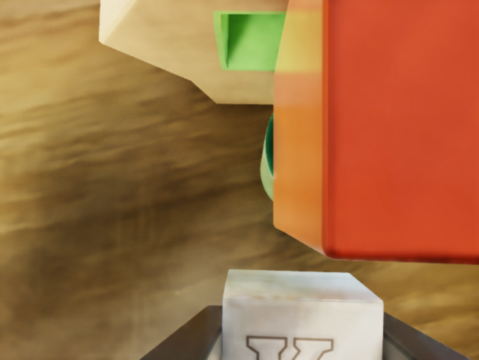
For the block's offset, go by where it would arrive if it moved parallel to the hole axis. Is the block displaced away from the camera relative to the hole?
Yes
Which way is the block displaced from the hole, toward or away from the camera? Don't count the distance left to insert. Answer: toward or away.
away
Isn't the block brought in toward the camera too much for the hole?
No
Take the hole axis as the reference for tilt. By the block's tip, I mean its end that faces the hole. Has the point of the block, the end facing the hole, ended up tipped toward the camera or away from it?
Toward the camera
